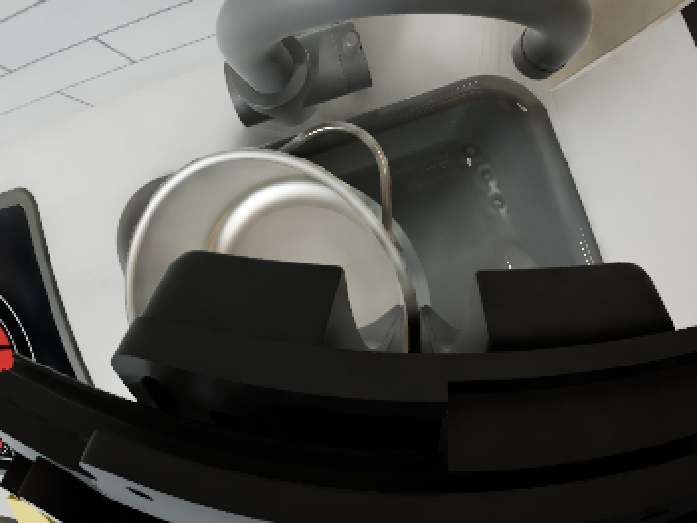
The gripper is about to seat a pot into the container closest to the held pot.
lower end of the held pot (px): (307, 298)
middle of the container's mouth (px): (364, 308)
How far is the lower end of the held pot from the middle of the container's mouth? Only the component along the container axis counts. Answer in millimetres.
Can't tell exactly when looking along the axis: probably 7 to 31 mm. A look from the side would settle it.
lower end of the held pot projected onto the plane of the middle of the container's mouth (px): (313, 289)
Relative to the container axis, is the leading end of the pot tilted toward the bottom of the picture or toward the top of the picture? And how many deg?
down, 3°
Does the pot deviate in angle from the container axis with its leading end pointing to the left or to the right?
right
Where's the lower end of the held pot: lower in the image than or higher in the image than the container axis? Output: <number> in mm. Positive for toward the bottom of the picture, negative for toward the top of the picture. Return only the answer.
-9
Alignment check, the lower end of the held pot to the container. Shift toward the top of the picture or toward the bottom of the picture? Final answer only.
down
